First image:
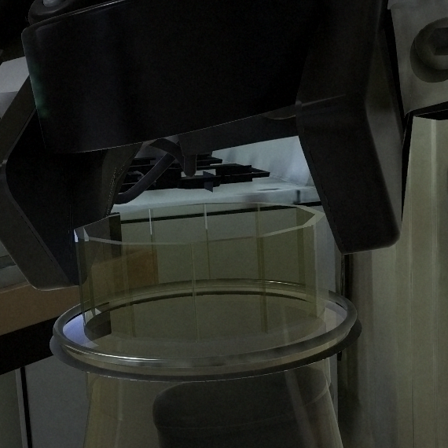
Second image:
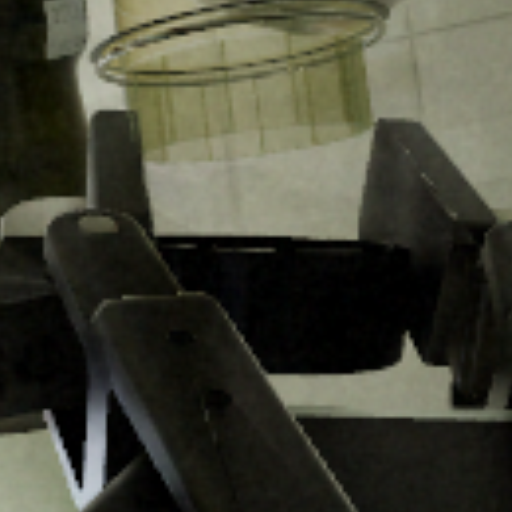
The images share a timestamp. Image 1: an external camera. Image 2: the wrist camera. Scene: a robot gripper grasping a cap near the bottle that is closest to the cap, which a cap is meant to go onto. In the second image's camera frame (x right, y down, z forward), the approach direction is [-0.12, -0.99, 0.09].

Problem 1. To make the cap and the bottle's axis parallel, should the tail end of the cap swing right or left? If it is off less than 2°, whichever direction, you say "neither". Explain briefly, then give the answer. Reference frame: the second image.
Leading end at [264, 241]
10 mm back along its center line: [262, 310]
If it were straight, that would be at [273, 310]
The difference has a component of 11.3 px left
At about 7.02 px/mm, that's 11.3 / 7.02 = 1.6 mm
Its tail end leans asin(1.6 / 10) = 9° that way, so its leading end points right
=> Right
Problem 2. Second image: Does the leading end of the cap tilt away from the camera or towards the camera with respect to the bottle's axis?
Towards
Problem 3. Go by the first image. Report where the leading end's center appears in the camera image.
[194, 116]
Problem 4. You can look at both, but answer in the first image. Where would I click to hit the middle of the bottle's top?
[198, 220]
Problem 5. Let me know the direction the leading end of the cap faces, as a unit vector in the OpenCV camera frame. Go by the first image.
[0.23, 0.94, 0.24]
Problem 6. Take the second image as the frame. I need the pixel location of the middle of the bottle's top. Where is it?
[249, 145]
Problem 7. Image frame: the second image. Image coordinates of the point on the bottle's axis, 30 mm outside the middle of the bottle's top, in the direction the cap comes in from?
[277, 351]
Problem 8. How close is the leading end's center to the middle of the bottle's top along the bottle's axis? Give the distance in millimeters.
14.2 mm
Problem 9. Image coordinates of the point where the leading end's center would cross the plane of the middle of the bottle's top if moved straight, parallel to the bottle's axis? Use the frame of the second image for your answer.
[252, 144]
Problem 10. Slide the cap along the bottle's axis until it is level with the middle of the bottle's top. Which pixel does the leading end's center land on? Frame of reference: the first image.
[200, 220]
